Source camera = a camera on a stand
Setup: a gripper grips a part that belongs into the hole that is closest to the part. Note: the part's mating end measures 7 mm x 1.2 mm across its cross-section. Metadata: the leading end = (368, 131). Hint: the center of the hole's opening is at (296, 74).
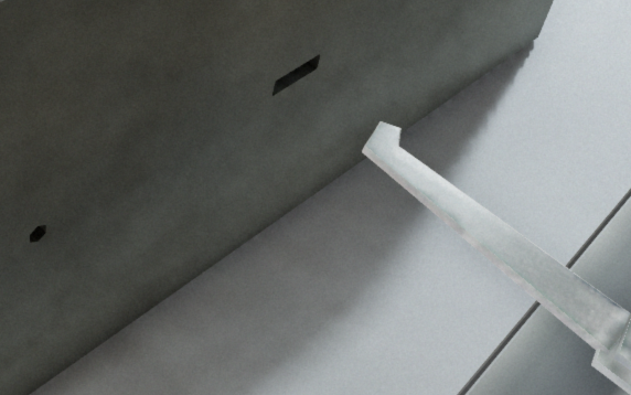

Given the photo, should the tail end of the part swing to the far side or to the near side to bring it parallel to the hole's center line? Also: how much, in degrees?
Near side, 3°

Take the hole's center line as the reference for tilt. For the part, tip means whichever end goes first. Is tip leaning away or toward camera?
toward

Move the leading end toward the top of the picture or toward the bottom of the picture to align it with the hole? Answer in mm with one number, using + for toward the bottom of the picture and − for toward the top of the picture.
-0.6

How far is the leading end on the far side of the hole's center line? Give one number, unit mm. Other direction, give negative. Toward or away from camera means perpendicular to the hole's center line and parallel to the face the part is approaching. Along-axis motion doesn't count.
3.1

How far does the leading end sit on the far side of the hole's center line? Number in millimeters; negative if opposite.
3.1
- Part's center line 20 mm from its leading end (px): (505, 232)
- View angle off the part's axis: 72°
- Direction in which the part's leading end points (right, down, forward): [-0.68, -0.59, 0.44]
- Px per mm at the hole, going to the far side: 3.5

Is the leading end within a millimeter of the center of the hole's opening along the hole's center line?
No
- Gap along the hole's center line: 10.8 mm
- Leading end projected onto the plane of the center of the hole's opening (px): (302, 84)
